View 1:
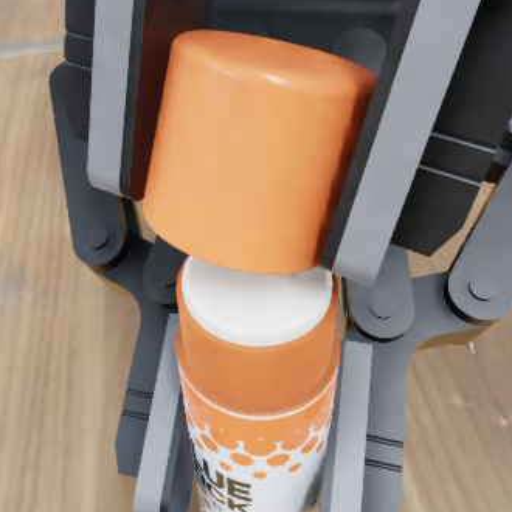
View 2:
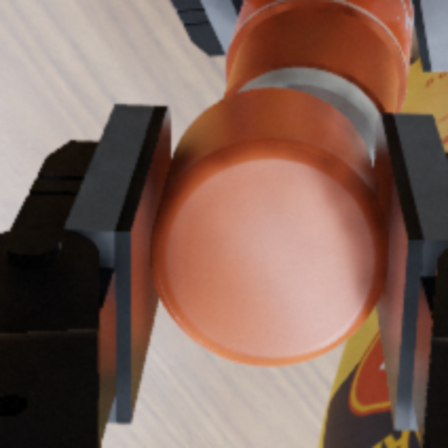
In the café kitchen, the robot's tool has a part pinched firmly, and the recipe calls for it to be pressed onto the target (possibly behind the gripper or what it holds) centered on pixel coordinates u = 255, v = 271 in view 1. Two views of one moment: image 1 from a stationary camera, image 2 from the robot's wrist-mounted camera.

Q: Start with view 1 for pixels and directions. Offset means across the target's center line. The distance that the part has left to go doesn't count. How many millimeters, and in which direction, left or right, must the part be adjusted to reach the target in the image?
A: 2.5 mm, right
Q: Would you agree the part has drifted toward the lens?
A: No
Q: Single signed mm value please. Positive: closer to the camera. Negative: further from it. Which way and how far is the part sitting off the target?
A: -1.0
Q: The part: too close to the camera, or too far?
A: Too far
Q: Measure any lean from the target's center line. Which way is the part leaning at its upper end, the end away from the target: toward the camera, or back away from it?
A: Back away from it
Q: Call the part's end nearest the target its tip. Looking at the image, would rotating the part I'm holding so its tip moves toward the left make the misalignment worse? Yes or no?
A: Yes
